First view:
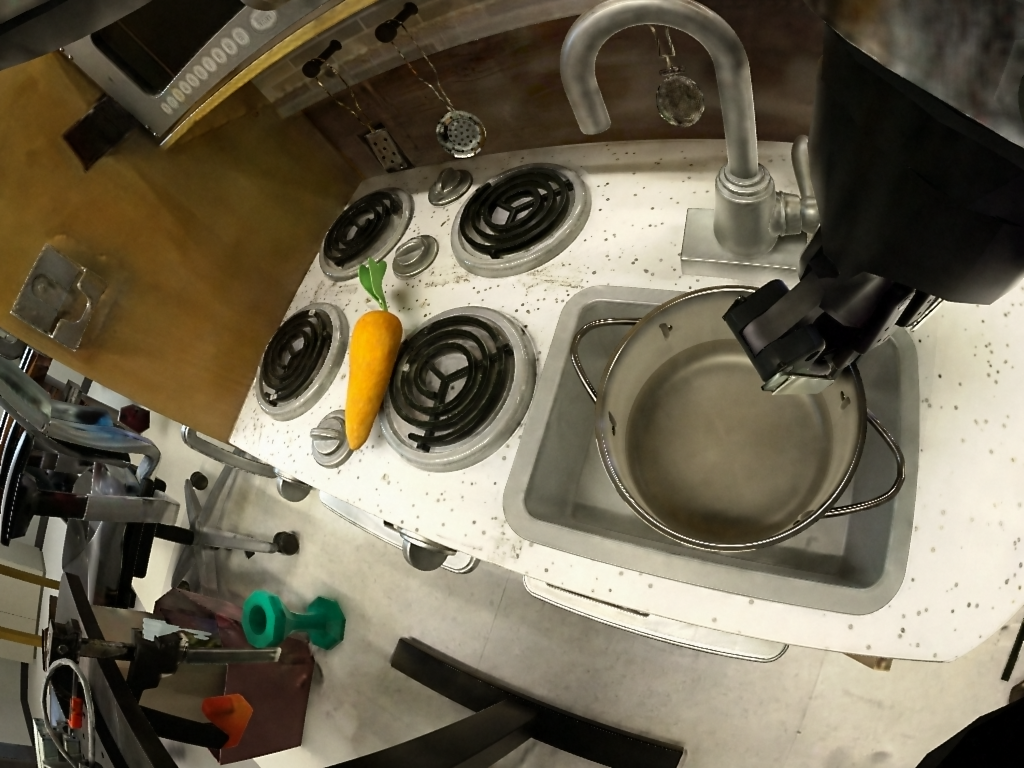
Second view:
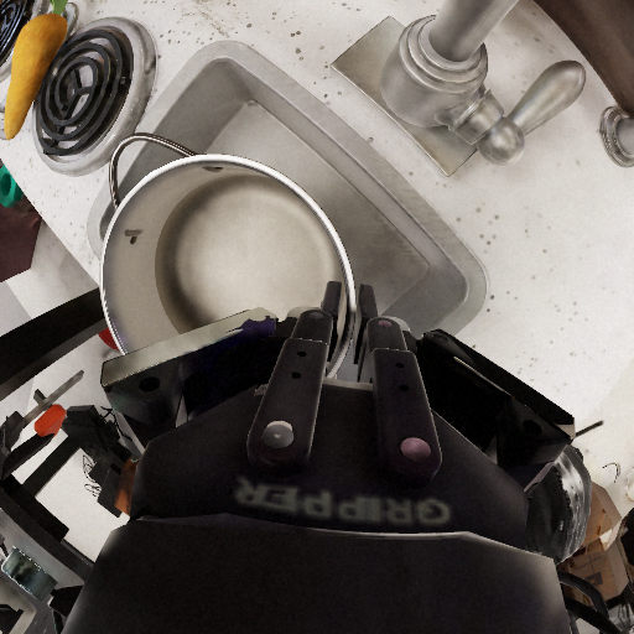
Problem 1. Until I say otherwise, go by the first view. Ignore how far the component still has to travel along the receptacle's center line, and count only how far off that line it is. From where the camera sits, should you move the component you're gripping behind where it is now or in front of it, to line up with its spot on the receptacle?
Behind
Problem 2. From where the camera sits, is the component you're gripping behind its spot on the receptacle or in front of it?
In front
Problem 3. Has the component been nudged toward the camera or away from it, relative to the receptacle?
Toward it
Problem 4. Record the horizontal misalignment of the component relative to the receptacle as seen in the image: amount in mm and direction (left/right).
3 mm right
